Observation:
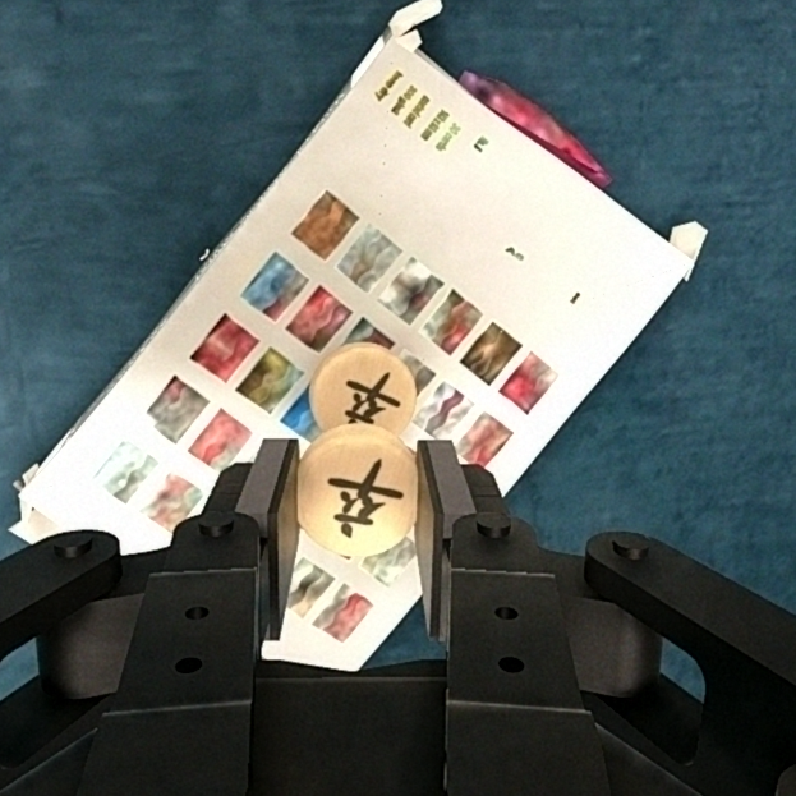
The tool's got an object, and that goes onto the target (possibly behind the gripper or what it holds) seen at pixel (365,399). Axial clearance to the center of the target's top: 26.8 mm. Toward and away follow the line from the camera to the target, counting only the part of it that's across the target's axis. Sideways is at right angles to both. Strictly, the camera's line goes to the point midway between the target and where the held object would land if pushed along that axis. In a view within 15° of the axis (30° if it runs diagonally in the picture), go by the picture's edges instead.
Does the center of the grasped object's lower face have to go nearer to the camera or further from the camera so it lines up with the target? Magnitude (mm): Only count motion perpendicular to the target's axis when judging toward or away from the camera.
nearer, 7.7 mm
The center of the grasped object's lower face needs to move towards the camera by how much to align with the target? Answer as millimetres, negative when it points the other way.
7.7
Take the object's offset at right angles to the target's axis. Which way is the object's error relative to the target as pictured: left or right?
Left
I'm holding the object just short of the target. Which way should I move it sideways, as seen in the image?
Right.
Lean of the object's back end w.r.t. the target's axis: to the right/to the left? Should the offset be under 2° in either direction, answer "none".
left
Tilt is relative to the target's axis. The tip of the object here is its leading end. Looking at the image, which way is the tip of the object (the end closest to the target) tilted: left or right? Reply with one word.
right
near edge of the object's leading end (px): [329, 428]
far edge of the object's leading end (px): [385, 533]
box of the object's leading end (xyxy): [296, 421, 419, 539]
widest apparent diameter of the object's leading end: 123 px
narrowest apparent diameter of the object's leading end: 117 px
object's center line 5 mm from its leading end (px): [357, 489]
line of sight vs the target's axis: 14°
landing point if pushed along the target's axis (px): [343, 447]
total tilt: 8°
